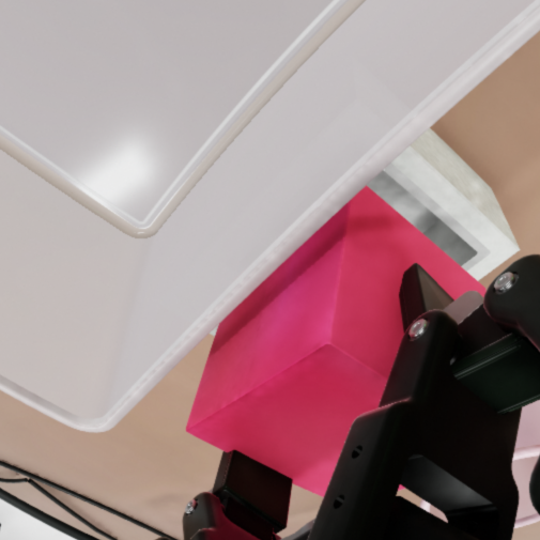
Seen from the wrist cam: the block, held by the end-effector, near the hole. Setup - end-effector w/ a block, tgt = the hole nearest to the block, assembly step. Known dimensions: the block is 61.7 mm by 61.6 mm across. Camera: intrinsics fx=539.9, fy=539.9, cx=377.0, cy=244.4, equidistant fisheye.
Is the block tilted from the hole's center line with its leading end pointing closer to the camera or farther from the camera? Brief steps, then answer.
If it were straight, the block would be seen about 42° from end-on
It's seen about 44° from end-on
Its rear end leans 44 - 42 = 2° farther from the camera, so its leading end points closer to the camera
Answer: closer

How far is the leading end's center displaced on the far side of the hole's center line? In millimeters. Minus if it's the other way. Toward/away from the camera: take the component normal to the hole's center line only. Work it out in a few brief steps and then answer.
Leading end at x=358, y=283, hole at x=359, y=258
Gap along the axis ≈ 20.0 mm
Pushed straight in, it lands at x=355, y=246
Its miss has a component of 11.8 px closer to the camera
Scale that way ≈ 2.11 px/mm
Offset = 11.8 / 2.11 = 5.6 mm
Answer: -5.6
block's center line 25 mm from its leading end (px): x=351, y=340
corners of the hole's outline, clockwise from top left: x=237, y=263, x=358, y=149, x=478, y=253, x=360, y=340
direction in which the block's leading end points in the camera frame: [0.05, -0.64, 0.76]
